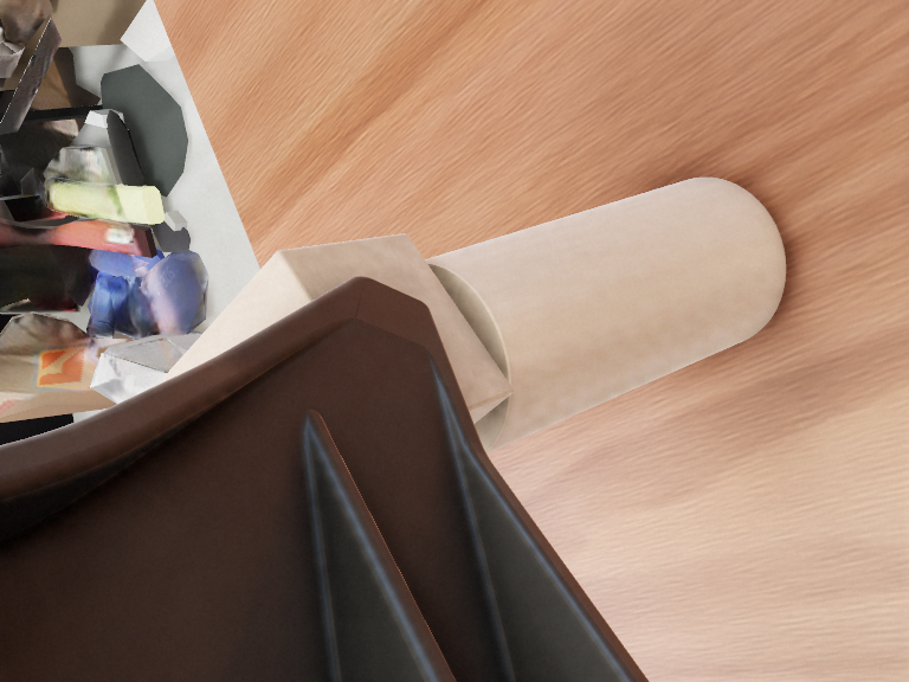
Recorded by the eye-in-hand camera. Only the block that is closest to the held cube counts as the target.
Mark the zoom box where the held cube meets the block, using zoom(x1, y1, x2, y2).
zoom(170, 140, 600, 570)
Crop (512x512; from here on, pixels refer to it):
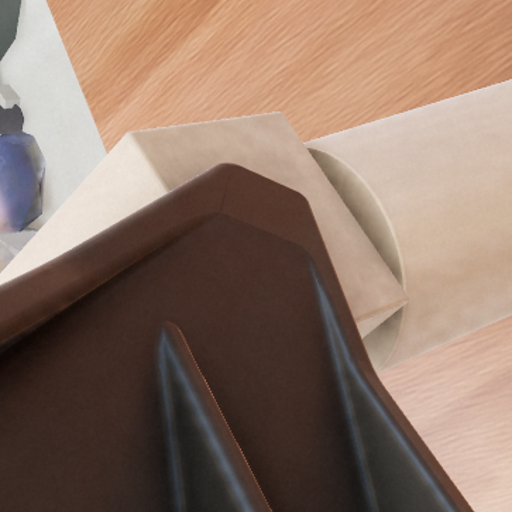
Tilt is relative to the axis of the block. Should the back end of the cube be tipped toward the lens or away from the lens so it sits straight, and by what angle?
Away from the lens, 16.0°
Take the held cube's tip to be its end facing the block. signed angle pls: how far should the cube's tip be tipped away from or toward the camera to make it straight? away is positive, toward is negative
-16.0°
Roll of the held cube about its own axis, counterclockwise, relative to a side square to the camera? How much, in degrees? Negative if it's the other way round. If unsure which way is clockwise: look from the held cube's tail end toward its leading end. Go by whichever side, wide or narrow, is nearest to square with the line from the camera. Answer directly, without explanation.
19.2
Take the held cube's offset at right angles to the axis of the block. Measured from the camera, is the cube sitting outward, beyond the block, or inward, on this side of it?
Outward
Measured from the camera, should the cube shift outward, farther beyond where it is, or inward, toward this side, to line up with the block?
Inward
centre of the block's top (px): [316, 266]
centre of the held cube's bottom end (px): [270, 270]
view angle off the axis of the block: 51.4 deg
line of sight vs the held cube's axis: 37.5 deg
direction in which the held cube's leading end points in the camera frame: [0.53, -0.17, 0.83]
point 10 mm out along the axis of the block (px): [256, 285]
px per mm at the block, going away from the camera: 4.8
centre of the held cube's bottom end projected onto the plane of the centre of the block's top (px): [301, 260]
